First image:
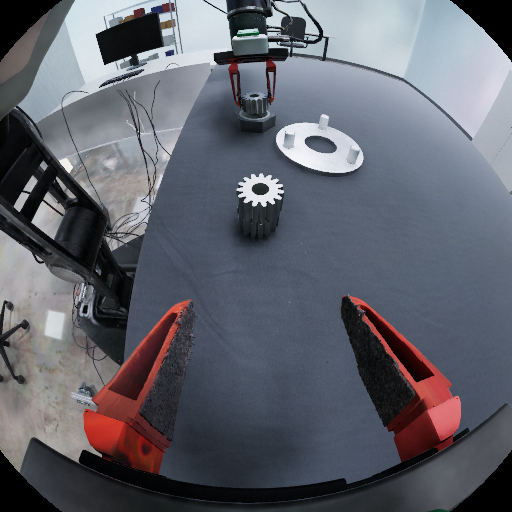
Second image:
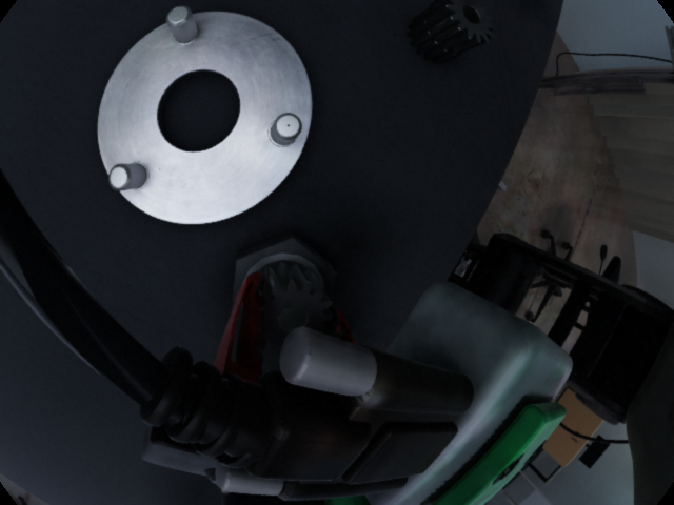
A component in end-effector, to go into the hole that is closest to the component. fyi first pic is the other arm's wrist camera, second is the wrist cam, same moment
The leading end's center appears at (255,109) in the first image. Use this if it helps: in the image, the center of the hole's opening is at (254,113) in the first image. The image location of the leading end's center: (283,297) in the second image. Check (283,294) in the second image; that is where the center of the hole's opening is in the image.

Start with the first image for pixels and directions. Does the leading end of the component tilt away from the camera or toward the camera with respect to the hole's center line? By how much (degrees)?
0.4 degrees away
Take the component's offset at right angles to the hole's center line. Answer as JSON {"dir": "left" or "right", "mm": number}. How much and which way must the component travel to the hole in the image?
{"dir": "left", "mm": 2}
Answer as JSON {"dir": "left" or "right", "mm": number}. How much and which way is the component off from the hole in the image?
{"dir": "right", "mm": 2}
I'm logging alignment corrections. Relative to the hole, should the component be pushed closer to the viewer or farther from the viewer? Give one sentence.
It should be pushed farther from the viewer.
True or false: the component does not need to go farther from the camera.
False
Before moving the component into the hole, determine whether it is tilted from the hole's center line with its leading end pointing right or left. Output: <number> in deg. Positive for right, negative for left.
4.2
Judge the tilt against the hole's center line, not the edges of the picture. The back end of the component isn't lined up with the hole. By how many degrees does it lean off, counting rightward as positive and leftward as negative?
-4.2°
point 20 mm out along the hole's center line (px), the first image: (254,102)
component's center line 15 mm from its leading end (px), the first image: (255,101)
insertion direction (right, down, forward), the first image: [-0.01, 0.47, 0.88]
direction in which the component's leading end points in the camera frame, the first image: [0.07, 0.46, 0.89]
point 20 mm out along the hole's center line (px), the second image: (287,309)
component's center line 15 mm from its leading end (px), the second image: (289,309)
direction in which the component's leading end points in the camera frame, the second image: [-0.35, -0.30, 0.89]
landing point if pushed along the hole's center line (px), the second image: (282,291)
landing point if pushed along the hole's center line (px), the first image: (255,113)
